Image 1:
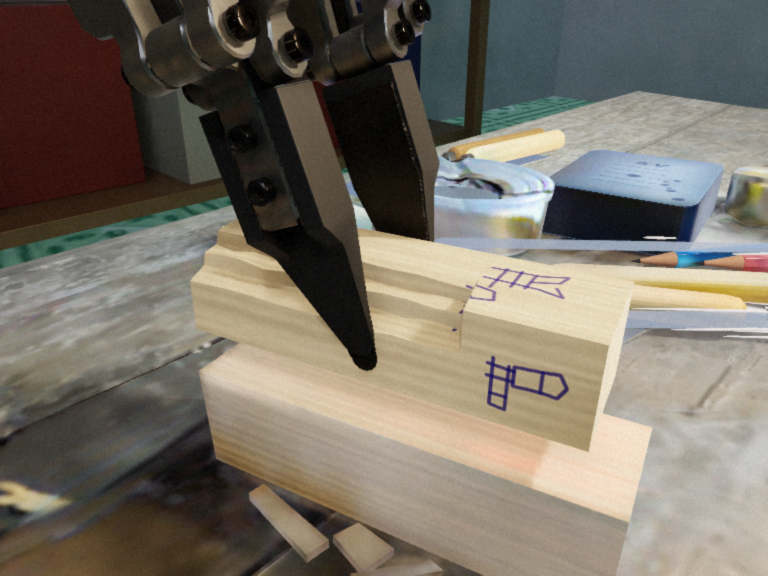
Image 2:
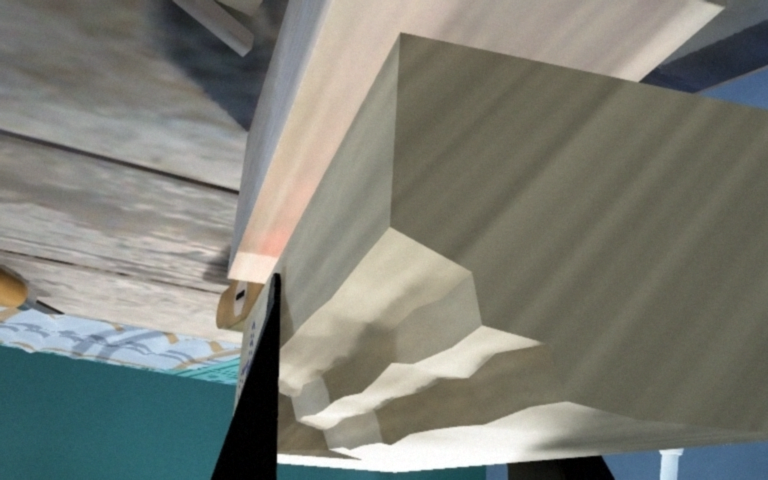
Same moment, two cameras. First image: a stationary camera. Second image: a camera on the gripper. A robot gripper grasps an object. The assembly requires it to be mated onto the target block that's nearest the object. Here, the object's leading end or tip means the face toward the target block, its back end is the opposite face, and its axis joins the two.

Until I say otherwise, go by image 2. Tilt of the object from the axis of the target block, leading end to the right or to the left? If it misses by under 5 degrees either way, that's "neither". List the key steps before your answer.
Leading end at (401, 260)
20 mm back along its center line: (392, 418)
If it were straight, that would be at (391, 418)
The difference has a component of 1.3 px to the right
At about 8.3 px/mm, that's 1.3 / 8.3 = 0.2 mm
Its back end leans asin(0.2 / 20) = 1° that way, so its leading end points to the left
Answer: neither

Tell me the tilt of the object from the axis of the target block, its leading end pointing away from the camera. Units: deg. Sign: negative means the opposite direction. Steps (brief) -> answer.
Leading end at (401, 260)
20 mm back along its center line: (392, 418)
If it were straight, that would be at (391, 418)
The difference has a component of 0.1 px further from the camera
At about 0.94 px/mm, that's 0.1 / 0.94 = 0.1 mm
Its back end leans asin(0.1 / 20) = 0° that way
Answer: 0

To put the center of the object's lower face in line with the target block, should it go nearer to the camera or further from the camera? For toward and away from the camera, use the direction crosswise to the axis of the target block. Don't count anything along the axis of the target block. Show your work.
Image 2: leading end at (401, 260), target block at (377, 198)
Image 1: leading end at (393, 350), target block at (409, 396)
Let g be the gap along the axis, d the offset away from image 2's camera, and s the offset to the right in image 2
s ≈ 3.8 mm
In image 2 it looks 7.6 mm out along the axis: 0.93 g + 0.37 d - 0.01 s = 7.6
In image 1 it looks -4.2 mm across the axis (right is positive): 0.98 d + 0.19 s = -4.2
Solving: g = 10.2 mm, d = -5.0 mm
Answer: Further

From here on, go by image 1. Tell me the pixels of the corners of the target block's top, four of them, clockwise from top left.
(197, 370), (272, 318), (653, 426), (631, 523)

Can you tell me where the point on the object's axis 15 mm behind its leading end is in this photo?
(394, 296)

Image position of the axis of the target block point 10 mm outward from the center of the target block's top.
(410, 362)

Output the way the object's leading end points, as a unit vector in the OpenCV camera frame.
[-0.01, 0.90, 0.44]

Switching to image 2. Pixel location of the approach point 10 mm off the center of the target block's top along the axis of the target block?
(372, 267)

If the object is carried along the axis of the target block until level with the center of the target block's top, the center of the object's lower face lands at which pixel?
(406, 187)

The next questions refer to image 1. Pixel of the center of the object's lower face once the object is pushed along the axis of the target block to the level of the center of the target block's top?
(393, 385)

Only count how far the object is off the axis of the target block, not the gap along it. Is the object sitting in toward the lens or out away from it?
out

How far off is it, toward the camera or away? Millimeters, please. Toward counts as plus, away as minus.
-4.7 mm

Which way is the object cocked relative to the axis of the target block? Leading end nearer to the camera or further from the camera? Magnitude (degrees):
0 degrees

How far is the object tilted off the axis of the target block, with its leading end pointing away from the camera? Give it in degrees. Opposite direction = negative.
0
